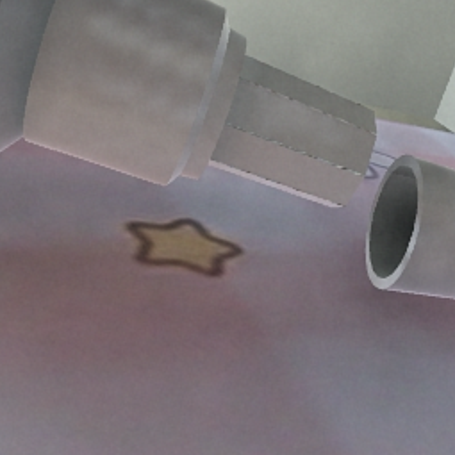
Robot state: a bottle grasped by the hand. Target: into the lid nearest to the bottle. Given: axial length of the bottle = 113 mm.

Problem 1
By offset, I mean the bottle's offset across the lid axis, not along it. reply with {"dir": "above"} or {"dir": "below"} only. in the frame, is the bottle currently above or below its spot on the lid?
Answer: {"dir": "above"}

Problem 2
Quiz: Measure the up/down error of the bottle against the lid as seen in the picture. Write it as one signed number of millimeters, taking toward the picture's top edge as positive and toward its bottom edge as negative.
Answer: +6.7 mm

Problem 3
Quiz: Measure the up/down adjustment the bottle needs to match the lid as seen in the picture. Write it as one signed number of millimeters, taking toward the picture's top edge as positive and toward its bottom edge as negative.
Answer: -6.7 mm

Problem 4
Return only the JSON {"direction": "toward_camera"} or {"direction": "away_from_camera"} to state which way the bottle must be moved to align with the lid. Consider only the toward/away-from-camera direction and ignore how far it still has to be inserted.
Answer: {"direction": "toward_camera"}

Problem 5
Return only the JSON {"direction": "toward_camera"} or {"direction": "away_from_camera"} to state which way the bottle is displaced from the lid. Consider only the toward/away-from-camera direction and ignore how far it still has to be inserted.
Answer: {"direction": "away_from_camera"}

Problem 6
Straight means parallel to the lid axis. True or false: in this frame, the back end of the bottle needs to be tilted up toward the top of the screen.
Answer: False

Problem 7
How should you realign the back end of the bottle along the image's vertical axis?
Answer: Tilt it down

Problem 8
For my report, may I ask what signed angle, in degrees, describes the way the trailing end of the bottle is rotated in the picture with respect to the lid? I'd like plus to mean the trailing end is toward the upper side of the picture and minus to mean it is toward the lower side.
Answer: +7°

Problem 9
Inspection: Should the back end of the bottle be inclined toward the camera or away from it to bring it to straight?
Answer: The back end should be inclined 2° away from the camera.

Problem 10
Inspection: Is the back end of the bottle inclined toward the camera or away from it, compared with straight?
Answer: The back end is inclined 2° toward the camera.

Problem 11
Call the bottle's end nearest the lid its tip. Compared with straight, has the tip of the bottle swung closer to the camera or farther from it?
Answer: farther
